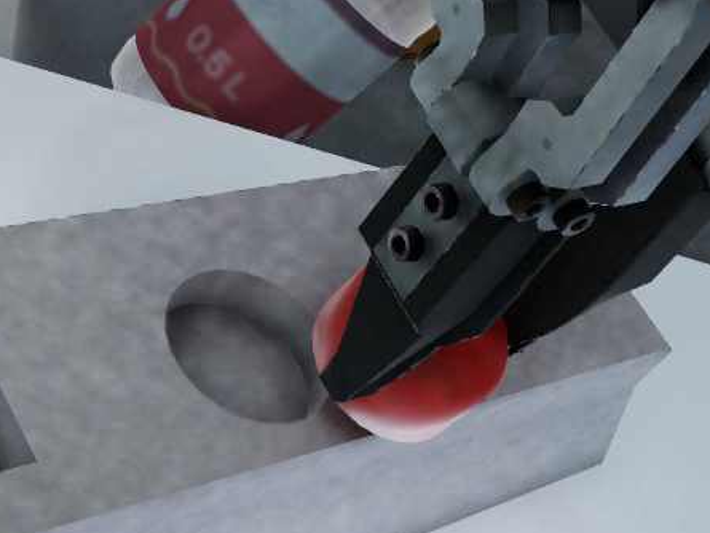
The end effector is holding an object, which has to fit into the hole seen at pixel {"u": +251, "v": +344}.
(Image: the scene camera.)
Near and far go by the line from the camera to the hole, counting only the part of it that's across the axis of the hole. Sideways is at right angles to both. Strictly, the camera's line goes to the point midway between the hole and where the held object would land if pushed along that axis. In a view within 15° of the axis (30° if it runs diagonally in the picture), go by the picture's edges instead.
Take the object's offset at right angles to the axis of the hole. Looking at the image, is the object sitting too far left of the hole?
No
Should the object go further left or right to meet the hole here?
left
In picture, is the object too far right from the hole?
Yes
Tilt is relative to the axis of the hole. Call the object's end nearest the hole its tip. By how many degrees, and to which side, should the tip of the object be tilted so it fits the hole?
7° to the right
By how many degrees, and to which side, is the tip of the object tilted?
7° to the left
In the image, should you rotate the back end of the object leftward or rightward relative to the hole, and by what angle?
Leftward, 7°
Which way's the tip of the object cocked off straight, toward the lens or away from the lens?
Away
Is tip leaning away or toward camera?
away
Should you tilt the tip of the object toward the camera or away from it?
toward
